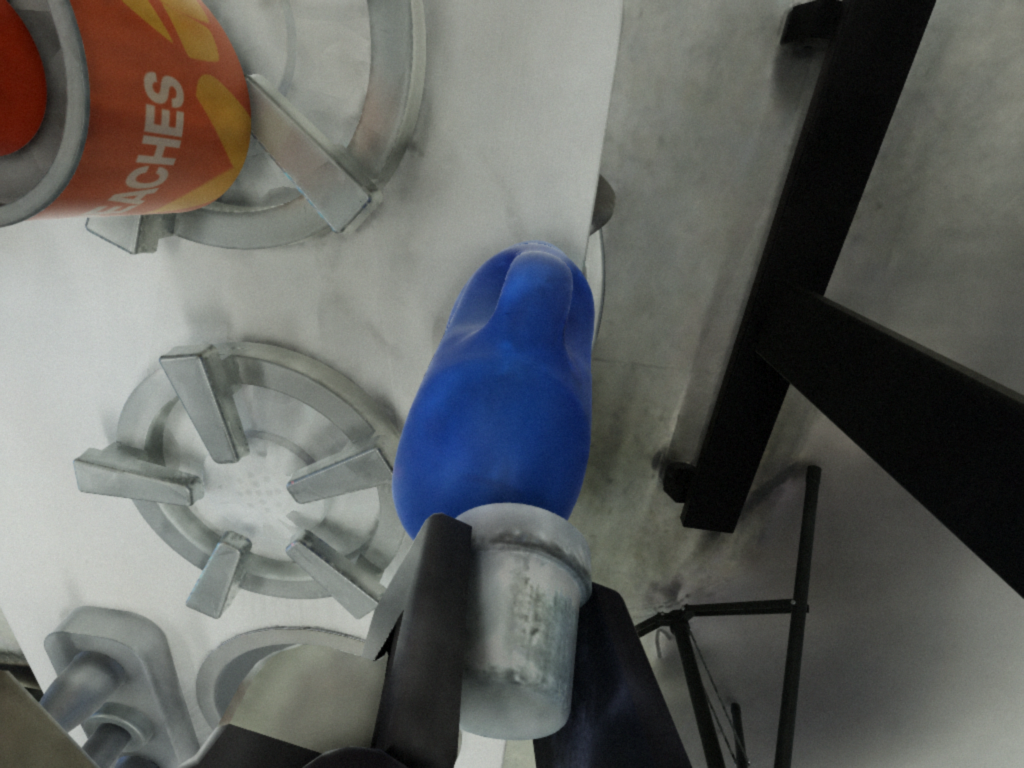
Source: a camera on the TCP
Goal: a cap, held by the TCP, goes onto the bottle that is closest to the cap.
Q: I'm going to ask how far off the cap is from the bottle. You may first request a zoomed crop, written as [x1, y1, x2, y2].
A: [330, 390, 660, 720]
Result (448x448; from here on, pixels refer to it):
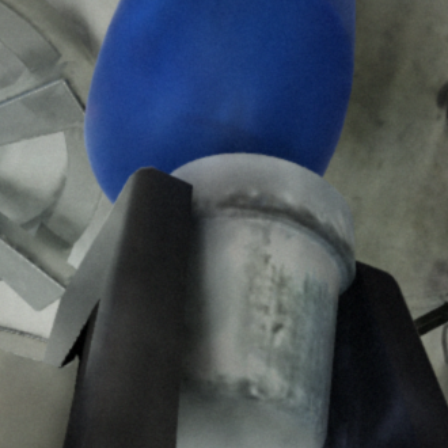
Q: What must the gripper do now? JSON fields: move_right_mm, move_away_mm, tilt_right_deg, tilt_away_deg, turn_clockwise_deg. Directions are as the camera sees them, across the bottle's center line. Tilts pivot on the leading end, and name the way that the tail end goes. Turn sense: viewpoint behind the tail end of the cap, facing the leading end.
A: {"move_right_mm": -7.2, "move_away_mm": -2.3, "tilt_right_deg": 1, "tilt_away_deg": -10, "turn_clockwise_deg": 0}
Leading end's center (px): (252, 220)
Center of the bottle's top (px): (202, 175)
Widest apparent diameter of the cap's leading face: 203 px
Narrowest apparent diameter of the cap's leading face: 126 px
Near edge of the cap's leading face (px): (265, 152)
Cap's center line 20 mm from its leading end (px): (231, 387)
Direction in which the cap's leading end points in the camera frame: [0.11, -0.56, 0.82]
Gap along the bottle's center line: 4 mm
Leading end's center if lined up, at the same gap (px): (197, 197)
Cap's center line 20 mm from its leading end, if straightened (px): (237, 369)
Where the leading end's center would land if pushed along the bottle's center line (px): (254, 197)
